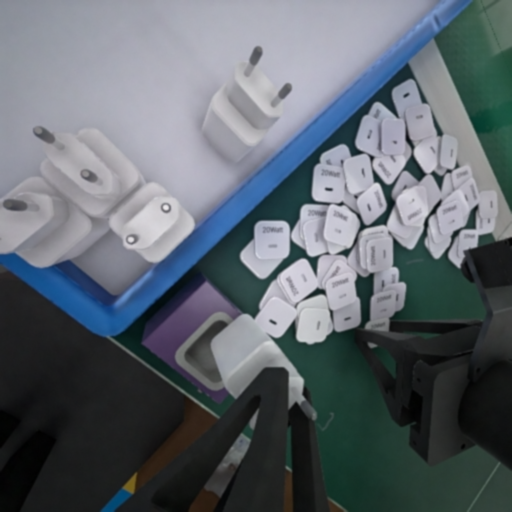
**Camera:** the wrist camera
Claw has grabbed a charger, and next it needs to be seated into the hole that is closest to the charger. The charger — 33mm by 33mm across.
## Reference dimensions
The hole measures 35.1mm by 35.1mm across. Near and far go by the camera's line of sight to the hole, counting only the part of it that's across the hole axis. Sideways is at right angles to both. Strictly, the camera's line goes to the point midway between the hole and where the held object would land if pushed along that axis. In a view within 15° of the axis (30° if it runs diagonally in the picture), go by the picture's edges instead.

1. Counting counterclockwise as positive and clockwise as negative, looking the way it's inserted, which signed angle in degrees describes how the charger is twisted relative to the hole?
-6.0°

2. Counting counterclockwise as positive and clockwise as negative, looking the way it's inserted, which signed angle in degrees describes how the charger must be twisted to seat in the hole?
6.0°

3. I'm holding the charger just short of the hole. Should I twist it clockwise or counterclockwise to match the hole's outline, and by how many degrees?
Counterclockwise, 6.0 degrees.

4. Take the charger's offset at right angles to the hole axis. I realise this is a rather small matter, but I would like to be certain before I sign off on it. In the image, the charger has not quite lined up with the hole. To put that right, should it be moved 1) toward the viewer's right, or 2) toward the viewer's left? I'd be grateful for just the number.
2

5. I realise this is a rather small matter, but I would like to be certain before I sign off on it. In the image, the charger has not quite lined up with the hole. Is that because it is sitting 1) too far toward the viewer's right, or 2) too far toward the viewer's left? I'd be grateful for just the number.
1

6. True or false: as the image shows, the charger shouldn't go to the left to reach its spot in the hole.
False

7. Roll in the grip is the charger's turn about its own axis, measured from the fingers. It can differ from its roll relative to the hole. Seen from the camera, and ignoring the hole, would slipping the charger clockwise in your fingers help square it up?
No
